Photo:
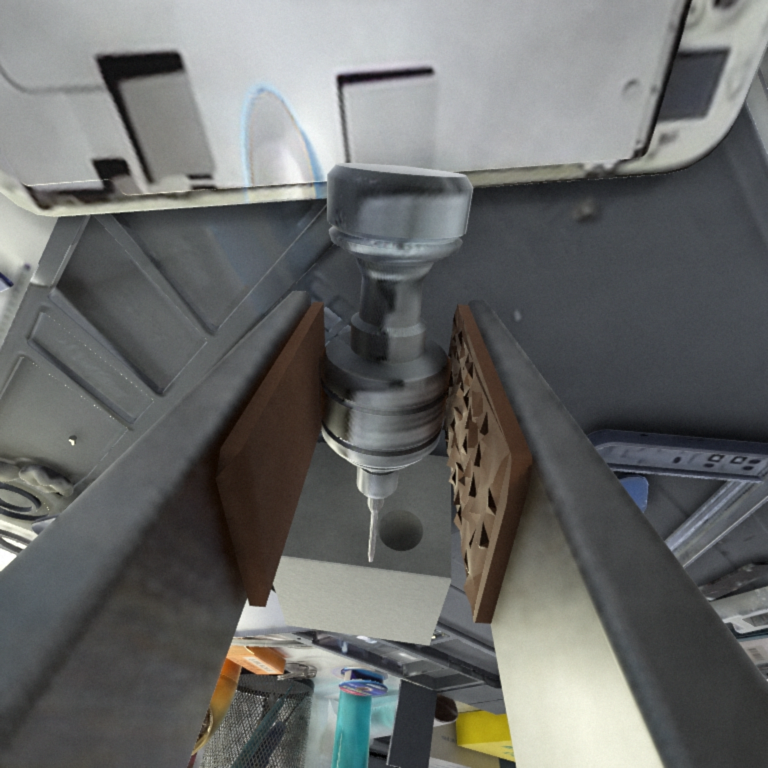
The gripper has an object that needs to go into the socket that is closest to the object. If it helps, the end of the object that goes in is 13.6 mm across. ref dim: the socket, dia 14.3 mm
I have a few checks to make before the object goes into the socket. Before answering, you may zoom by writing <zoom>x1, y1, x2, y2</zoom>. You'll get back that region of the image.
<zoom>130, 320, 540, 730</zoom>
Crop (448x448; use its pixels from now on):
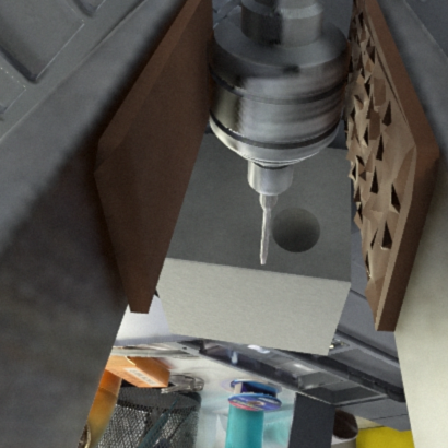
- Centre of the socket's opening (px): [295, 229]
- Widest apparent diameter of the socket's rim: 50 px
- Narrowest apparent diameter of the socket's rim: 45 px
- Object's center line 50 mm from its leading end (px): [277, 88]
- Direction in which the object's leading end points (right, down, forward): [-0.07, 0.86, 0.50]
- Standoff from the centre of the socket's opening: 14.9 mm
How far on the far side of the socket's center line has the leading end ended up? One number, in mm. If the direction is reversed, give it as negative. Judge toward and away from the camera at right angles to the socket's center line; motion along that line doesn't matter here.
-18.3
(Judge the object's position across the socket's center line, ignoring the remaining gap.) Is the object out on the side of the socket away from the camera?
No
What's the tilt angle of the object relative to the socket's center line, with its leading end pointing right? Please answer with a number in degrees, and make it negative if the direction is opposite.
-1
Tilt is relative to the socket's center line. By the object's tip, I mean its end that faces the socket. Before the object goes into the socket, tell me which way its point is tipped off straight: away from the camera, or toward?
Toward
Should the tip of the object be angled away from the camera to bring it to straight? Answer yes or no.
yes
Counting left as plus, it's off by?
7.7 mm
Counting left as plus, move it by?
-7.7 mm
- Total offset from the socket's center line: 19.8 mm
